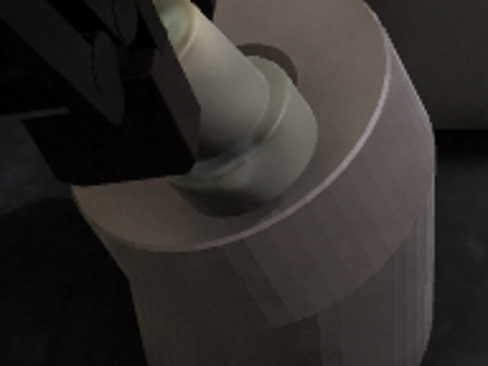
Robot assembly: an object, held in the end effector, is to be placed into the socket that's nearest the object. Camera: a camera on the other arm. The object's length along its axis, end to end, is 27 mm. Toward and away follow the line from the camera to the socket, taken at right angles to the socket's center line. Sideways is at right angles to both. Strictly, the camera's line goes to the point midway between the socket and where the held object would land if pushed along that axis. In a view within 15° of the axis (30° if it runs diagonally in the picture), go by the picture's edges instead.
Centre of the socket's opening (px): (224, 102)
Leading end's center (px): (248, 156)
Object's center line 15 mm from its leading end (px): (197, 83)
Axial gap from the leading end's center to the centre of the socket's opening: 3 mm
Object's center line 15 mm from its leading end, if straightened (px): (203, 82)
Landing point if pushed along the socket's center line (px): (257, 170)
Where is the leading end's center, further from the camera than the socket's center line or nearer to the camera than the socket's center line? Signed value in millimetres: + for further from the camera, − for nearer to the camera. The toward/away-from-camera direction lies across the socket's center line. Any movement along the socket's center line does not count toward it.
-15
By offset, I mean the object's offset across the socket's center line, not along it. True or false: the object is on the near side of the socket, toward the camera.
True
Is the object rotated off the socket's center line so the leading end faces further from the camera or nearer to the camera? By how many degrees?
2° nearer
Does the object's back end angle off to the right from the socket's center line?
No
